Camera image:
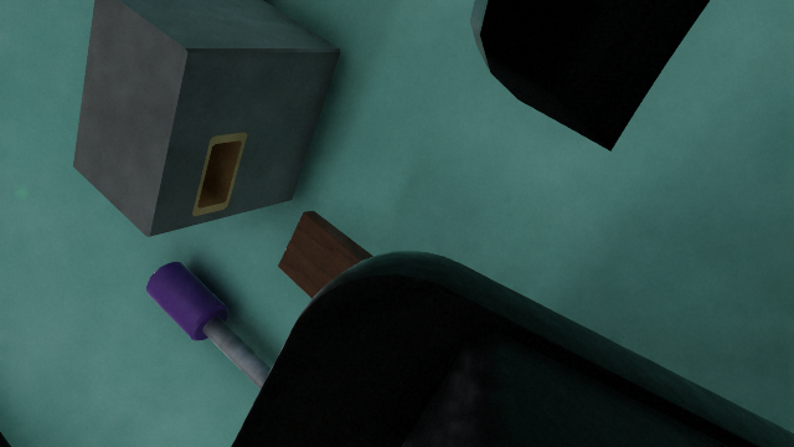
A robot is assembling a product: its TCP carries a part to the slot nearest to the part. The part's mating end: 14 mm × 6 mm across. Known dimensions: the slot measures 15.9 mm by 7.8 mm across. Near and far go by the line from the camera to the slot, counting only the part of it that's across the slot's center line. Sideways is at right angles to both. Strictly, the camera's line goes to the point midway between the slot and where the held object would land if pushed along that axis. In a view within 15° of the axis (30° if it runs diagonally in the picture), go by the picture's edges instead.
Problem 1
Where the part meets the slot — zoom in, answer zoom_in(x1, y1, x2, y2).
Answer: zoom_in(130, 60, 350, 280)
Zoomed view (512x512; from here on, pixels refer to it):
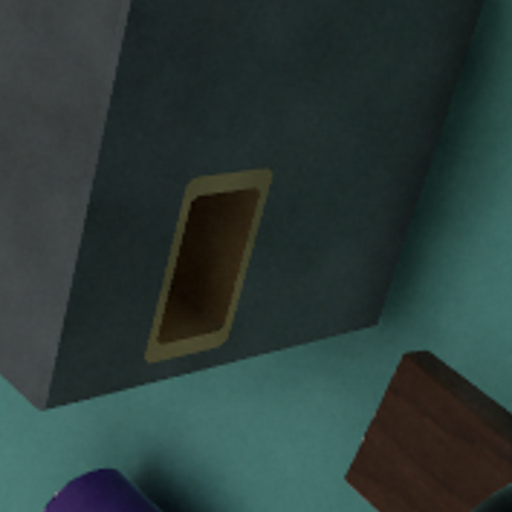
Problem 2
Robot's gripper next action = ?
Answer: Roll the part 9° counterclockwise, as seen from its back end. Shift the part 3.4 mm closer to the camera. Then push it straight in.
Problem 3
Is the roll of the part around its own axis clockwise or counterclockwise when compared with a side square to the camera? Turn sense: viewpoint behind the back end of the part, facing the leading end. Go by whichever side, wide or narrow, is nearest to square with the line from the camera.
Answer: counterclockwise
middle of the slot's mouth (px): [208, 266]
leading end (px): [383, 413]
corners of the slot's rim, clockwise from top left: [192, 196], [261, 186], [222, 330], [155, 346]
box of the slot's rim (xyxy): [155, 186, 261, 346]
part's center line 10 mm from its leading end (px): [462, 480]
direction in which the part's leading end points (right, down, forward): [-0.74, -0.56, 0.38]
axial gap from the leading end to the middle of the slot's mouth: 22.0 mm
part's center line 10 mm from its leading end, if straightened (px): [462, 479]
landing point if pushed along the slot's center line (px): [224, 283]
